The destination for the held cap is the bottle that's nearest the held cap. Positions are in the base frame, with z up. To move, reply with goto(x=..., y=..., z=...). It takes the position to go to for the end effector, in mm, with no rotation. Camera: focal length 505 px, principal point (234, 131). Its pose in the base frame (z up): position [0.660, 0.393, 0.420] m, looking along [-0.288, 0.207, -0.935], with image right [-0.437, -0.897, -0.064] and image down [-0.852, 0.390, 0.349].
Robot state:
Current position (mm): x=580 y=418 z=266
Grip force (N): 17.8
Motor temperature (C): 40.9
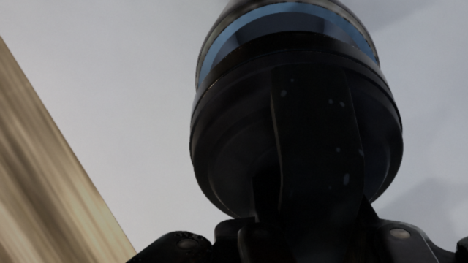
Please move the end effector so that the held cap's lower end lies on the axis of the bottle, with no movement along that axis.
goto(x=580, y=417, z=266)
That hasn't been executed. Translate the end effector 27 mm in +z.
goto(x=580, y=418, z=293)
